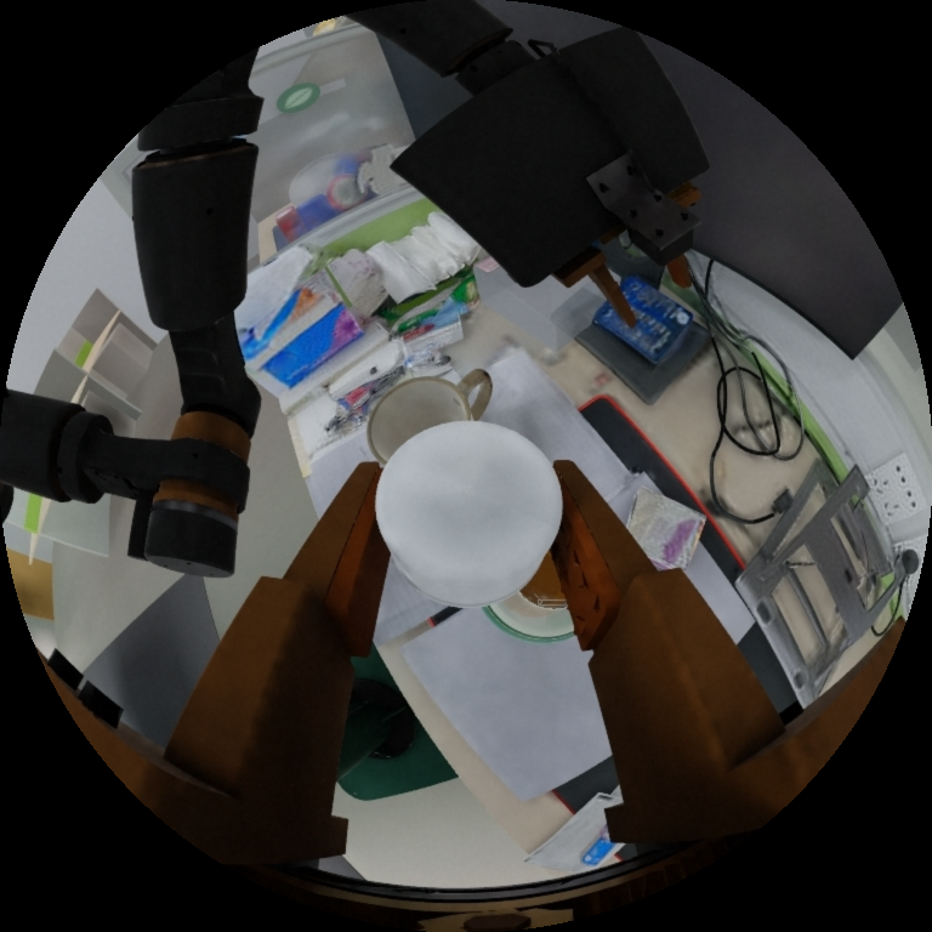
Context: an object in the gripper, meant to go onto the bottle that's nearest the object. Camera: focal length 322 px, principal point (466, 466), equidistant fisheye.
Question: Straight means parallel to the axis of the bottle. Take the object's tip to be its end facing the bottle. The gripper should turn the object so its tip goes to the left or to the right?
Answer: So the tip goes to the right.
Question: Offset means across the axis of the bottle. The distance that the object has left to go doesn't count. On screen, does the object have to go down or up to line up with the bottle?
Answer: Down
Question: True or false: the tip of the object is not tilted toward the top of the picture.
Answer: True
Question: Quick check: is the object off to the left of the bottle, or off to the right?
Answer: It's off to the left.
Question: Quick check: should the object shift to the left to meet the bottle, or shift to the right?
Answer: It should shift to the right.
